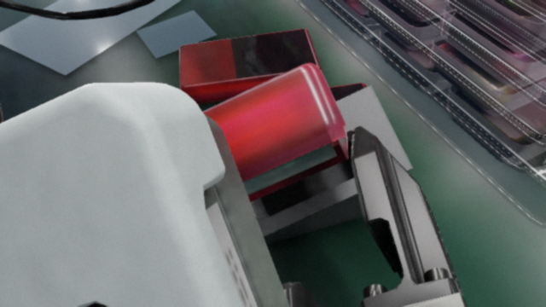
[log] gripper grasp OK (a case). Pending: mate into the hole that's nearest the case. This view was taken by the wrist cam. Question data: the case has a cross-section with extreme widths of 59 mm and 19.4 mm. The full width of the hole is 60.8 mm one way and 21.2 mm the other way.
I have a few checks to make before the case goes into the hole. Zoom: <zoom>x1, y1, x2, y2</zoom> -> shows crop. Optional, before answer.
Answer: <zoom>120, 0, 400, 280</zoom>
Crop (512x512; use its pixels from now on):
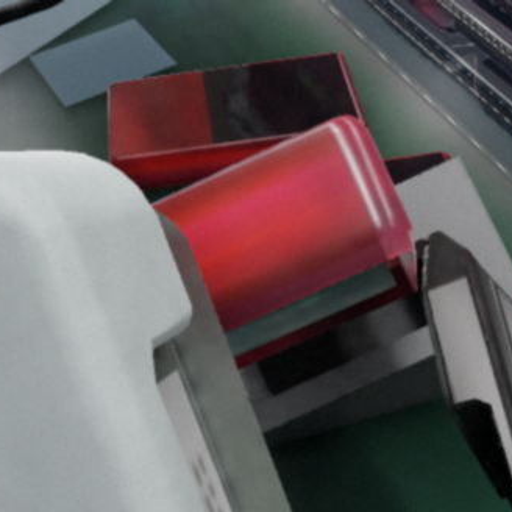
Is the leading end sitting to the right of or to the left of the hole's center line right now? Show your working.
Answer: Leading end at (300, 302), hole at (339, 321)
Gap along the axis ≈ 4.6 mm
Pushed straight in, it lands at (302, 303)
Its miss has a component of 36.9 px left
Scale that way ≈ 3.76 px/mm
Offset = 36.9 / 3.76 = 9.8 mm
So: left
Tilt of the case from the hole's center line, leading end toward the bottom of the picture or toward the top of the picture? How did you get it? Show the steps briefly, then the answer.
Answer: Leading end at (300, 302)
50 mm back along its center line: (266, 293)
If it were straight, that would be at (275, 284)
The difference has a component of 8.9 px toward the bottom of the picture
At about 4.94 px/mm, that's 8.9 / 4.94 = 1.8 mm
Its back end leans asin(1.8 / 50) = 2° that way, so its leading end points toward the top of the picture
So: up
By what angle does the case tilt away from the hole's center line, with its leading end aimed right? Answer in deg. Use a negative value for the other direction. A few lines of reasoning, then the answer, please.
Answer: Leading end at (300, 302)
50 mm back along its center line: (266, 293)
If it were straight, that would be at (275, 284)
The difference has a component of 9.4 px left
At about 4.91 px/mm, that's 9.4 / 4.91 = 1.9 mm
Its back end leans asin(1.9 / 50) = 2° that way, so its leading end points right
So: 2
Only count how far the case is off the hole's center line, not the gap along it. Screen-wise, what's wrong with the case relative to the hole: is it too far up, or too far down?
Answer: It's too far up on the screen.
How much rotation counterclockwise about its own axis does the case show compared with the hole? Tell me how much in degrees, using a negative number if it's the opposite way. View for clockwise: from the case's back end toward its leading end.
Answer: -1
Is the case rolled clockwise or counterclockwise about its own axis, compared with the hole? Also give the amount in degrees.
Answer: clockwise, 1°
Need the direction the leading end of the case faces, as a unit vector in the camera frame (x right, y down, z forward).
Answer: [0.17, 0.06, 0.98]
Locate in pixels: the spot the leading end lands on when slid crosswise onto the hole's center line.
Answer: (338, 320)
